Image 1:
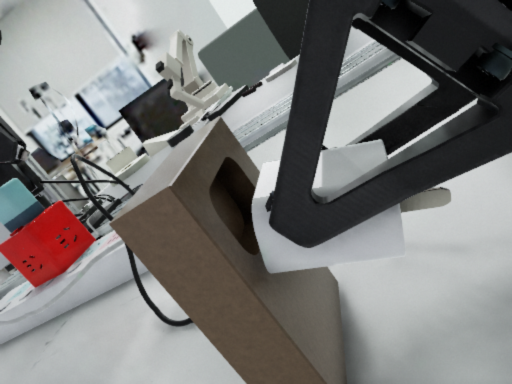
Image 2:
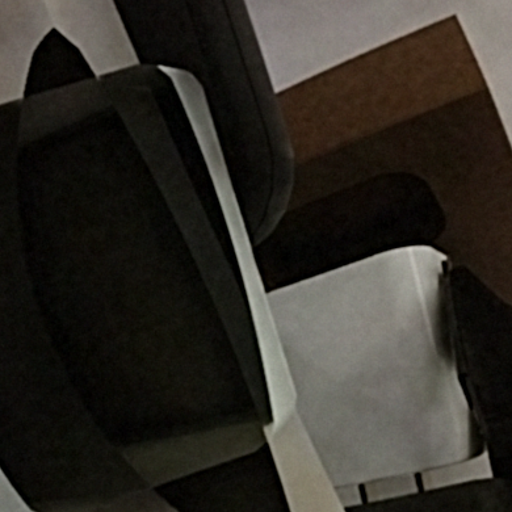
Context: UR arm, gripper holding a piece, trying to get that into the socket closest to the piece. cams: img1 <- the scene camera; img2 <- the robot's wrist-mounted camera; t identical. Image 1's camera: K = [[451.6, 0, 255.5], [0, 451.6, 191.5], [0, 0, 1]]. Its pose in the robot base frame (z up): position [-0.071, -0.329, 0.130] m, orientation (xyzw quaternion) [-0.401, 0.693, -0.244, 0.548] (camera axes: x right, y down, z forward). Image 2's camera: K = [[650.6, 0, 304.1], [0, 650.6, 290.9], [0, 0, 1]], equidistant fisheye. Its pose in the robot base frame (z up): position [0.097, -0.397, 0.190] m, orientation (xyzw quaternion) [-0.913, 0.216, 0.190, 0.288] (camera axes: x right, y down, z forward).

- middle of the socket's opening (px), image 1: [241, 202]
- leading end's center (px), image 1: [267, 213]
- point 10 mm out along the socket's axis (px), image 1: [264, 188]
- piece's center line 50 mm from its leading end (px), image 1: [419, 189]
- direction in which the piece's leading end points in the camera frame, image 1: [-0.96, 0.16, 0.23]
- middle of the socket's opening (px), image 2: [343, 236]
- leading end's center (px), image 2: [348, 282]
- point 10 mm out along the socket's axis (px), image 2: [348, 274]
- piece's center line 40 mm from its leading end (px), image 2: [390, 463]
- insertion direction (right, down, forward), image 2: [-0.09, -0.84, 0.54]
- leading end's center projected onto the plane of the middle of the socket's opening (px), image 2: [345, 258]
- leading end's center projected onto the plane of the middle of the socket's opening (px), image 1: [252, 222]

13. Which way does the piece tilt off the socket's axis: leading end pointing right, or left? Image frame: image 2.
left

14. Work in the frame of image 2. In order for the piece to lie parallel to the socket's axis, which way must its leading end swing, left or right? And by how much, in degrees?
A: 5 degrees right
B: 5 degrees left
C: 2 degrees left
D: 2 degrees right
A

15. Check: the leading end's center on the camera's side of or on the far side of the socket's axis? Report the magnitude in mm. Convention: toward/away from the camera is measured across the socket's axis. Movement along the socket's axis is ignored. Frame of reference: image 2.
far side, 8.1 mm

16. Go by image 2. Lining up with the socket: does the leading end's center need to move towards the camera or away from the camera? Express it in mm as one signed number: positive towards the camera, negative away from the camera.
8.1

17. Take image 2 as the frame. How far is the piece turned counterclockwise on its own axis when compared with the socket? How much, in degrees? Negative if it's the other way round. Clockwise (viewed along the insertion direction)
4

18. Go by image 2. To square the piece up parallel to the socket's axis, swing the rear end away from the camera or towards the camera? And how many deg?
towards, 20 degrees

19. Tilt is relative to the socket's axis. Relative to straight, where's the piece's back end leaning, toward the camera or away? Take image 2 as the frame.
It's leaning away from the camera.
